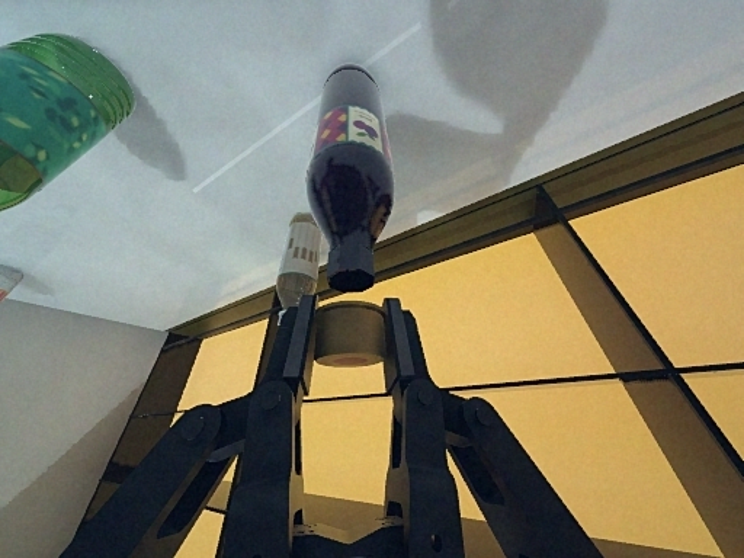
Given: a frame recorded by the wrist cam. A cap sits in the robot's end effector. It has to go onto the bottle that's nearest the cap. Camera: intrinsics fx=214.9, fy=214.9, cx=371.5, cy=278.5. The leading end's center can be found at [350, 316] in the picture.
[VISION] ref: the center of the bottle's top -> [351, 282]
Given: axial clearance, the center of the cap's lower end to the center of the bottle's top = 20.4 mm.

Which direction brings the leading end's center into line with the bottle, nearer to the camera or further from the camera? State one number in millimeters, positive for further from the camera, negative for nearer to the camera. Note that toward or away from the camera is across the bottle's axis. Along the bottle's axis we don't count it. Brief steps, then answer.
Leading end at [350, 316], bottle at [351, 282]
Gap along the axis ≈ 20.4 mm
Pushed straight on, it lands at [351, 278]
Its miss has a component of 3.5 px nearer to the camera
Scale that way ≈ 1.0 px/mm
Offset = 3.5 / 1.0 = 3.5 mm
Answer: 3.5
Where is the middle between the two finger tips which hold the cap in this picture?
[350, 318]
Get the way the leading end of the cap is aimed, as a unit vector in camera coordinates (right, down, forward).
[-0.04, -0.85, 0.53]
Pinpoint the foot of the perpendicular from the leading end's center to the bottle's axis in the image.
[350, 318]
